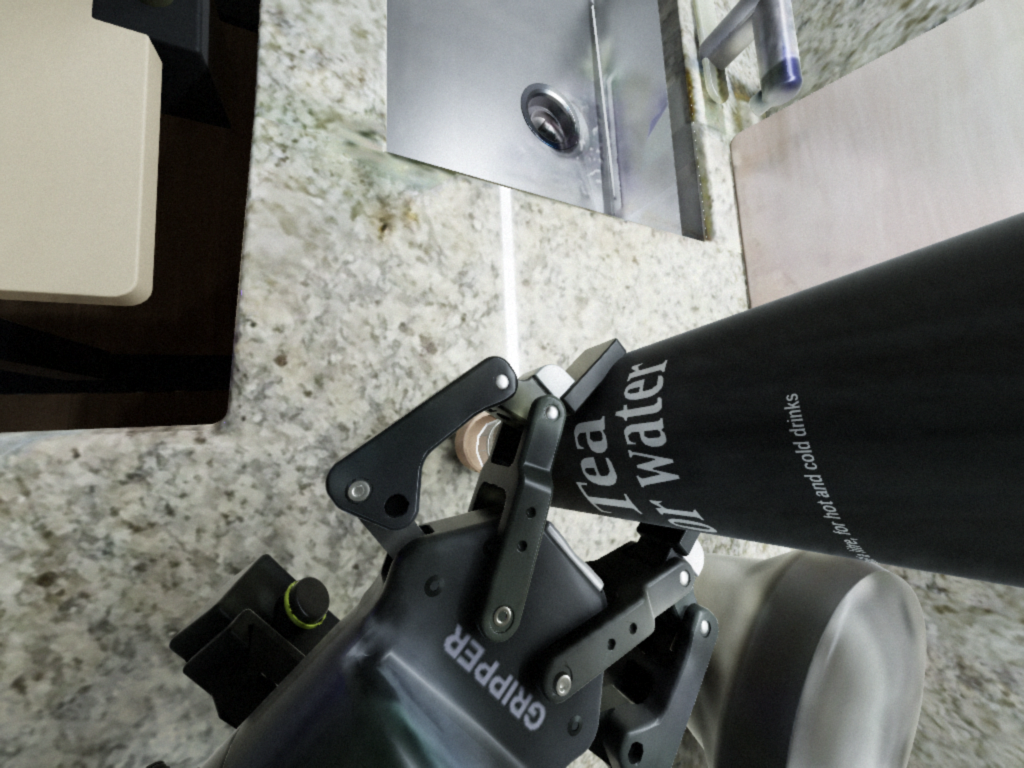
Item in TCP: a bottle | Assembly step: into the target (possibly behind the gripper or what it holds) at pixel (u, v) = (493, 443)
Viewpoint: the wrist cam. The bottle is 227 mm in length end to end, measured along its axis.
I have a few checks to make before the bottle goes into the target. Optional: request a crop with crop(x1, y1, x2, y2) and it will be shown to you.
crop(440, 310, 720, 590)
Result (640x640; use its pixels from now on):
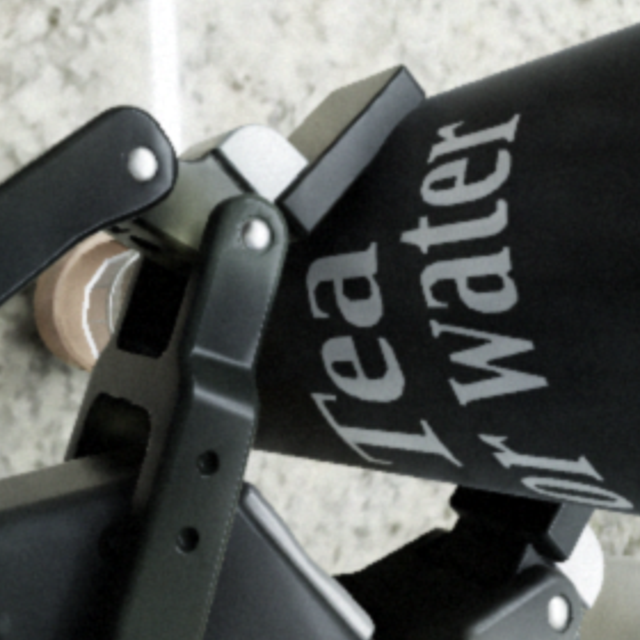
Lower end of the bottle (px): (141, 314)
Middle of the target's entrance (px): (123, 304)
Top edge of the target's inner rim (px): (130, 238)
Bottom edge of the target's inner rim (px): (115, 372)
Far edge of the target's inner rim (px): (182, 311)
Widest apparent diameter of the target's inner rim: 133 px
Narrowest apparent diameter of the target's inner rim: 120 px
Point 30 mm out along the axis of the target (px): (162, 308)
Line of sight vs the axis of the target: 22°
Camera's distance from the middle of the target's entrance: 25.1 cm
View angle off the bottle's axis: 29°
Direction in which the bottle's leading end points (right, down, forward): [-0.50, 0.20, 0.84]
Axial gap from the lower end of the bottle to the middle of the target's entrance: 9.1 mm
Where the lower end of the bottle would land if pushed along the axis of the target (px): (130, 312)
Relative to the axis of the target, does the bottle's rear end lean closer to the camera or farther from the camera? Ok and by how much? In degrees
5° farther
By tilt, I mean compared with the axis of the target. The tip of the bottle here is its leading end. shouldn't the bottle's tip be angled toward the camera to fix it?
no
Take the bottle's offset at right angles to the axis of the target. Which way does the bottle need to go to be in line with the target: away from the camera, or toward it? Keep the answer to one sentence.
It needs to go toward the camera.
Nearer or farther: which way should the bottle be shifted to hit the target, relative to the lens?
Nearer
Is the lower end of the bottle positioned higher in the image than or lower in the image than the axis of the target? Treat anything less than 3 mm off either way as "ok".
ok
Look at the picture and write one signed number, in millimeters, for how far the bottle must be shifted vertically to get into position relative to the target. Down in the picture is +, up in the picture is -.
-2.4 mm
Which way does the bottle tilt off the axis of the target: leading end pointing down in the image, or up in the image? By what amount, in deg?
6° down
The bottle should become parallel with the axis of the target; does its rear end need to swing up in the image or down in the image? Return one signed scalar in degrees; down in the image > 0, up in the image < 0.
6
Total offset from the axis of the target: 3.7 mm
